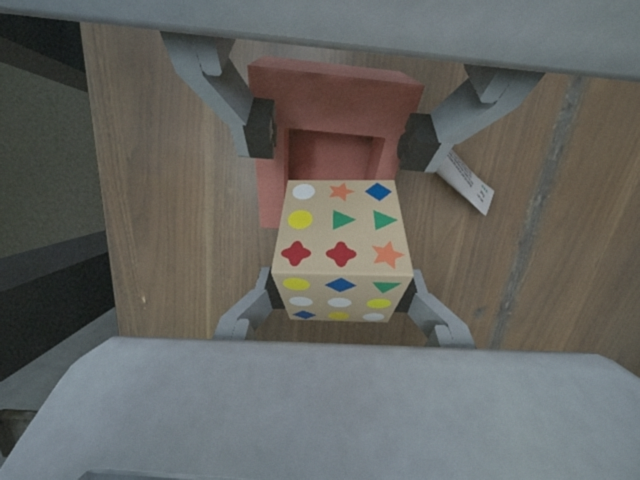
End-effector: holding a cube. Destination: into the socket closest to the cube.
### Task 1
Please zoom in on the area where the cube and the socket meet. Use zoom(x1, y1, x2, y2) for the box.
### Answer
zoom(210, 70, 510, 370)
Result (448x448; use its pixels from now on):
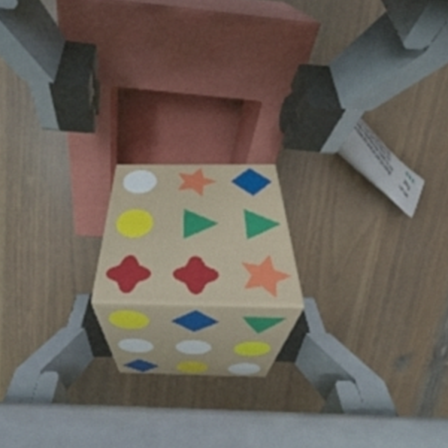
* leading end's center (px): (193, 217)
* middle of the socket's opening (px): (178, 163)
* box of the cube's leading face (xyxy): [115, 162, 276, 257]
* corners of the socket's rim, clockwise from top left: (110, 86), (262, 101), (230, 222), (110, 213)
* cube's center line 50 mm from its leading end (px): (193, 328)
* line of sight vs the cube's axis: 48 deg
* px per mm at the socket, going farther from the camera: 2.1
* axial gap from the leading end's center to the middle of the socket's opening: 0.0202 m
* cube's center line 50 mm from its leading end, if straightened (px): (203, 311)
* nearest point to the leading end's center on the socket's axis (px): (180, 188)
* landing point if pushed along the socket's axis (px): (190, 191)
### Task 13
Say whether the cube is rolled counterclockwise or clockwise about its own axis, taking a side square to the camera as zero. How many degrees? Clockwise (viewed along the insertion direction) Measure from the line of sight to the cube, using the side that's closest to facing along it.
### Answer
clockwise, 1 deg
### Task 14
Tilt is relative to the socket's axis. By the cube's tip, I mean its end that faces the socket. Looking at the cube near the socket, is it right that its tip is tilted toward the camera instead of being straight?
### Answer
Yes
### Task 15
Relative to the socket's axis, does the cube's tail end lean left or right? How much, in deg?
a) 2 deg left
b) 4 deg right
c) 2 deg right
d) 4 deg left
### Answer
d
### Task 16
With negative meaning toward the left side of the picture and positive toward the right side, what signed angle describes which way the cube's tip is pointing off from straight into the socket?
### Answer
+4°
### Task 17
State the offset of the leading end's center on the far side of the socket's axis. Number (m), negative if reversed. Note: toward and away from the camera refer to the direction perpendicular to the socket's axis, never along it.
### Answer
0.0143
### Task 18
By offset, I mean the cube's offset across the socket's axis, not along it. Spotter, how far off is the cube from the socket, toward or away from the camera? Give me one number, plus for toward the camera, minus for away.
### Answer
-14.3 mm
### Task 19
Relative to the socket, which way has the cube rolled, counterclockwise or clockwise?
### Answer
counterclockwise
